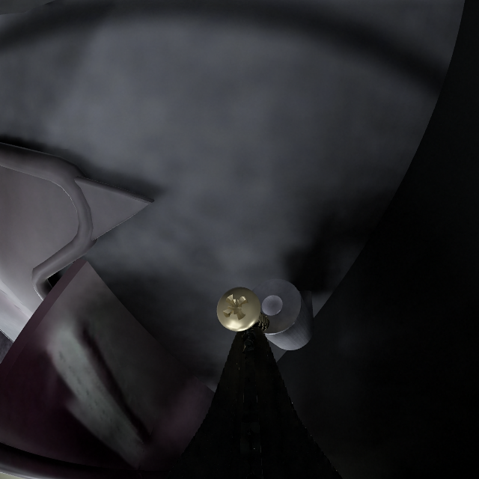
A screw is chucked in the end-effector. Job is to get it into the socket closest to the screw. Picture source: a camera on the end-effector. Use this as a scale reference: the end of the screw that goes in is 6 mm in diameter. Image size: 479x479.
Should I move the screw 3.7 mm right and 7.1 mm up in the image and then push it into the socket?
Not yet. Tilt the screw's rear end 4° left and 8° up in the image, pivoting on its leading end. Then make that move, and push it straight in.

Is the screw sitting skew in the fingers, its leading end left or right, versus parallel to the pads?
right
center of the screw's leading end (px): [261, 322]
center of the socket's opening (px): [272, 305]
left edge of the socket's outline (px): [261, 307]
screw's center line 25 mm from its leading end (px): [238, 309]
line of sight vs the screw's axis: 17°
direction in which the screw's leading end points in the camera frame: [0.33, 0.45, 0.83]
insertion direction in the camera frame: [0.39, 0.56, 0.73]
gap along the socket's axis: 2.2 mm
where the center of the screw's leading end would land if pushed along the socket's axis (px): [263, 324]
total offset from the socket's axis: 8.0 mm
